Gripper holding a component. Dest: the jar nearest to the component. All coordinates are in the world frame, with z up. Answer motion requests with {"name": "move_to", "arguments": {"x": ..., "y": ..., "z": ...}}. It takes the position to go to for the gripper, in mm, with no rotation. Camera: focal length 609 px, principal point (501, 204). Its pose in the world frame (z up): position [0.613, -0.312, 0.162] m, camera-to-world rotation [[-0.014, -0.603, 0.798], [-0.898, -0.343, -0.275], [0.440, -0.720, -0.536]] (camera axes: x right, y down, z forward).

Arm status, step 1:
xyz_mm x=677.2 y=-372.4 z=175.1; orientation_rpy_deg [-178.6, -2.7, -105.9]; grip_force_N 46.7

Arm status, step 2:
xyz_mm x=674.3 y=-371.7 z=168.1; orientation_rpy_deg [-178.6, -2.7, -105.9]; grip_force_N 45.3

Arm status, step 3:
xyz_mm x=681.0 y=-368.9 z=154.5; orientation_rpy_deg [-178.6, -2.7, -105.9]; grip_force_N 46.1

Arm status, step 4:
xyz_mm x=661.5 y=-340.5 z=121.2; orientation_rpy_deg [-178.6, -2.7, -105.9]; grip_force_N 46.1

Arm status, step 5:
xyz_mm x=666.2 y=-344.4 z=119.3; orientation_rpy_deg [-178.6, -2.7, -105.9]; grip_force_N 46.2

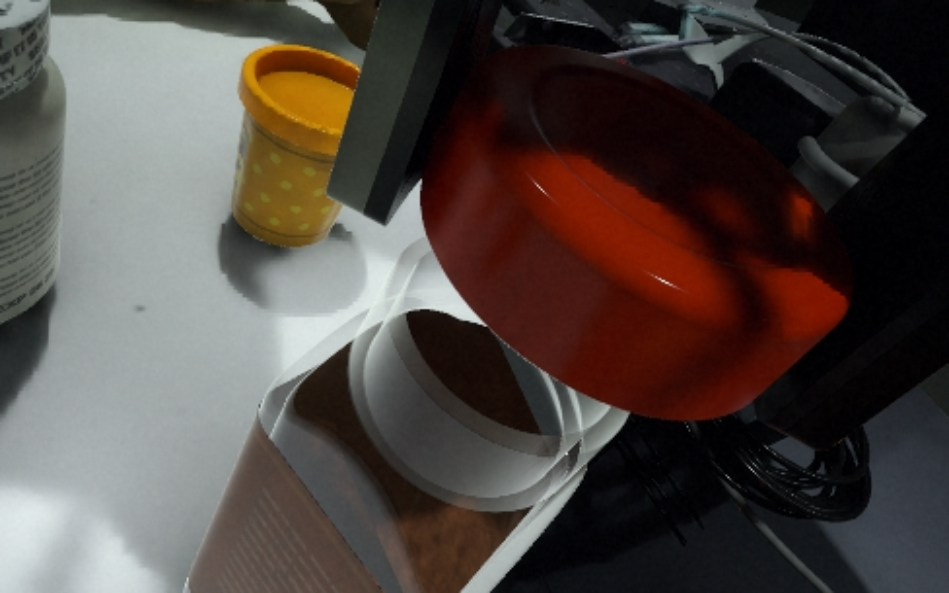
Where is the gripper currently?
x=666.2 y=-344.4 z=119.3
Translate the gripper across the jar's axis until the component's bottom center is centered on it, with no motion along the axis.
{"name": "move_to", "arguments": {"x": 670.5, "y": -343.8, "z": 119.3}}
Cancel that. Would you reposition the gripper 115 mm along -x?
{"name": "move_to", "arguments": {"x": 551.2, "y": -344.4, "z": 119.3}}
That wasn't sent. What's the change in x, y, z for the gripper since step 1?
x=-11.0 y=28.0 z=-55.8
